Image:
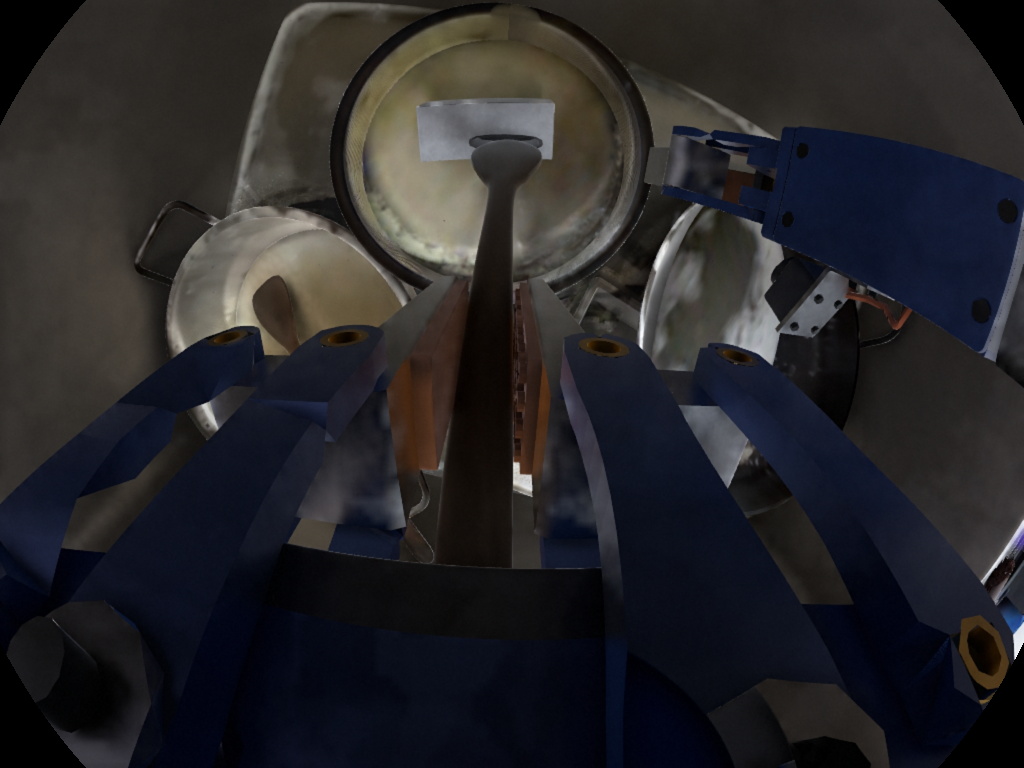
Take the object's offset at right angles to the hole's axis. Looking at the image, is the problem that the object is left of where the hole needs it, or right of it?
It's right of it.
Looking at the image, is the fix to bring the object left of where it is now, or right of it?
The fix is to bring it left.
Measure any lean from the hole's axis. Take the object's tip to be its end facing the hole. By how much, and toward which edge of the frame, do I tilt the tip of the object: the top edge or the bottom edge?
5° toward the bottom edge
